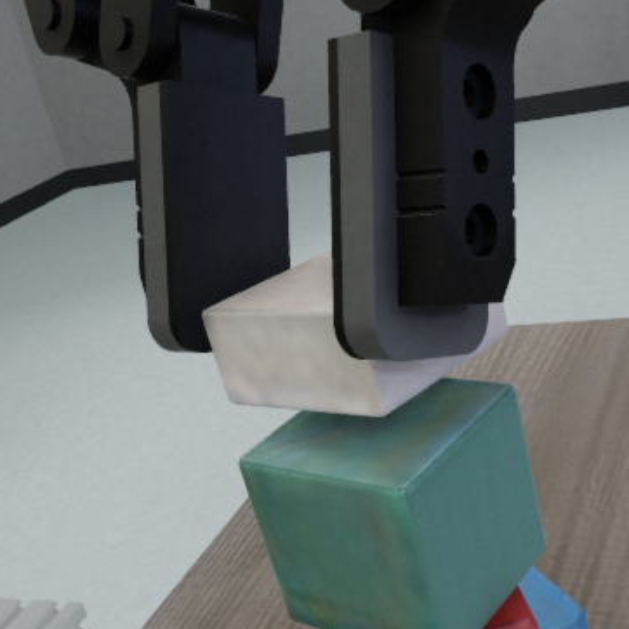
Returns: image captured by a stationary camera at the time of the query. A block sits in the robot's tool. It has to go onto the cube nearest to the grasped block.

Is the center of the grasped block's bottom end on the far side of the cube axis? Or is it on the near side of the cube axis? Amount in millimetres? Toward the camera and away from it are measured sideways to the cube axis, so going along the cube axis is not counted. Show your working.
Lower end at (369, 370), cube at (375, 419)
Gap along the axis ≈ 5.1 mm
Pushed straight on, it lands at (377, 401)
Its miss has a component of 16.8 px to the far side
Scale that way ≈ 3.02 px/mm
Offset = 16.8 / 3.02 = 5.6 mm
=> far side, 5.6 mm
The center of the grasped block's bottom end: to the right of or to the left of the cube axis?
right
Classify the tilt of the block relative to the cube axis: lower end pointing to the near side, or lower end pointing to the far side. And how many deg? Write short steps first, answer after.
Lower end at (369, 370)
10 mm back along its center line: (352, 305)
If it were straight, that would be at (353, 307)
The difference has a component of 2.2 px to the far side
At about 2.4 px/mm, that's 2.2 / 2.4 = 0.9 mm
Its upper end leans asin(0.9 / 10) = 5° that way, so its lower end points to the near side
=> near side, 5 deg
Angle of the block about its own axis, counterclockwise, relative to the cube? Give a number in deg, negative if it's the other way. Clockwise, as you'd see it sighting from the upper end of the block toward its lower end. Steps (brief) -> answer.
Across its lower end, its midline runs from (301, 412) to (428, 333)
Matched to the cube, that would run from (306, 413) to (424, 333)
So it's rolled about 3° clockwise
=> -3
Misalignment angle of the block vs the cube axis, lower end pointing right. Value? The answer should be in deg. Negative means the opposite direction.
1
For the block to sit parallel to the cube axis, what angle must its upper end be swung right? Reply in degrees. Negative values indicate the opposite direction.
1
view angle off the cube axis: 64 deg
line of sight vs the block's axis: 72 deg
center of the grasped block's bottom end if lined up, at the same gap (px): (367, 387)
